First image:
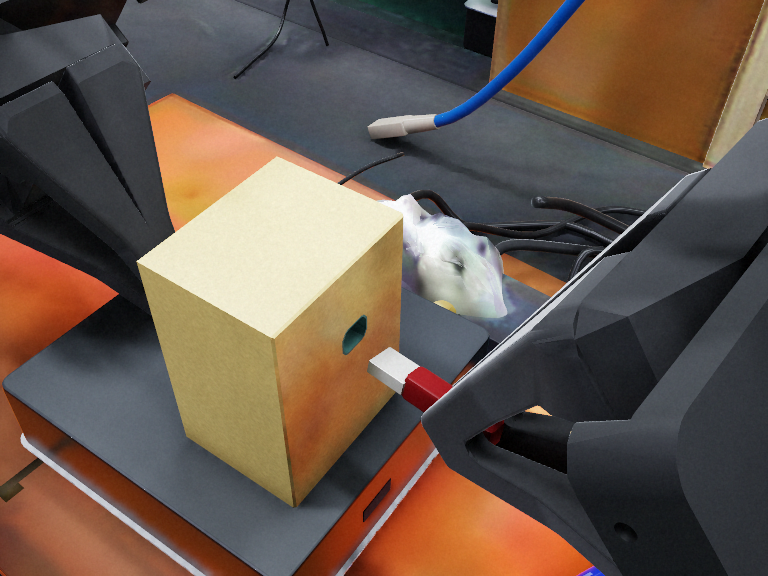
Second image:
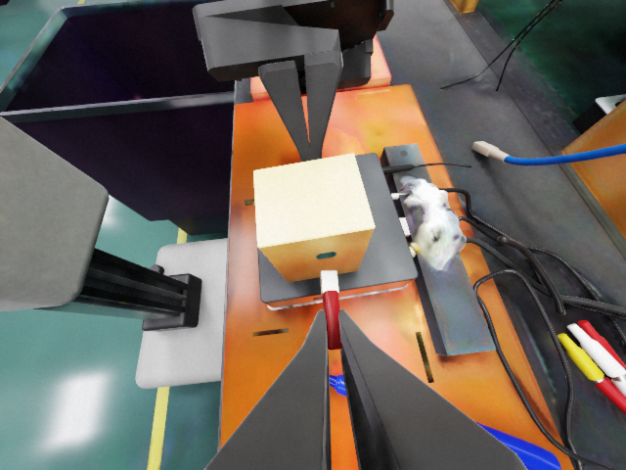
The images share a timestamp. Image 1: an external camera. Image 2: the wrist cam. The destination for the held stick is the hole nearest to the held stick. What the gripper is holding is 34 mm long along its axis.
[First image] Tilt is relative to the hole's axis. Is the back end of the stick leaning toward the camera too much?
Yes
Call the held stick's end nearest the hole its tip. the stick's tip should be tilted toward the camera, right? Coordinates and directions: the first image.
yes
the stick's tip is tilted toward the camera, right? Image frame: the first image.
no
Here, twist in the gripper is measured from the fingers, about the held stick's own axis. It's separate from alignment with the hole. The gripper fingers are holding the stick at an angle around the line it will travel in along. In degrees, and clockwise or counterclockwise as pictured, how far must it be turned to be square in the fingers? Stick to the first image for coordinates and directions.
11 degrees, counterclockwise
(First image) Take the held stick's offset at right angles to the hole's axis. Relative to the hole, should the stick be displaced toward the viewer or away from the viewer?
Toward the viewer
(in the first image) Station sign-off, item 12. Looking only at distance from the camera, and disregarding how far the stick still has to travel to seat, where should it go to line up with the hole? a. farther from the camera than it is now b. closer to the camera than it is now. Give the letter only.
b
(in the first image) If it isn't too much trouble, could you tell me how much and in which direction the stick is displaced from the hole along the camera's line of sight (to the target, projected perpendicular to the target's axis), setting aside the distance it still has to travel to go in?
2.9 mm away from the camera
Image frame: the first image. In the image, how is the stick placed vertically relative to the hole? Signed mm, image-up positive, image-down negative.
-2.4 mm
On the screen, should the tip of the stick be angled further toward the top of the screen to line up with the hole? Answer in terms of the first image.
No
